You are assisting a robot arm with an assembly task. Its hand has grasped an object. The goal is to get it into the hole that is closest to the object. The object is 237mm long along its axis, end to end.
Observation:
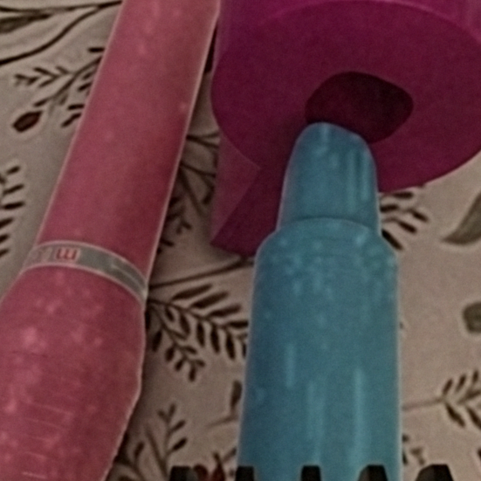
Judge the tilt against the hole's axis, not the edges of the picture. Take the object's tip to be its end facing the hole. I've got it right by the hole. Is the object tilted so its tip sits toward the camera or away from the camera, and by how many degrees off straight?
Tip away from the camera, 5°
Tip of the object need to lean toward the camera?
Yes
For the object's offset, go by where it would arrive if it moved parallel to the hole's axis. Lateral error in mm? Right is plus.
-7 mm
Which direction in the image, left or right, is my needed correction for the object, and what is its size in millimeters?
Right, 7 mm
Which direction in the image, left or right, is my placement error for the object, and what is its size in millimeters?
Left, 7 mm
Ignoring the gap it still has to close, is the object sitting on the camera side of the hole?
Yes
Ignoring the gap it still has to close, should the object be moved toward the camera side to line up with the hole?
No
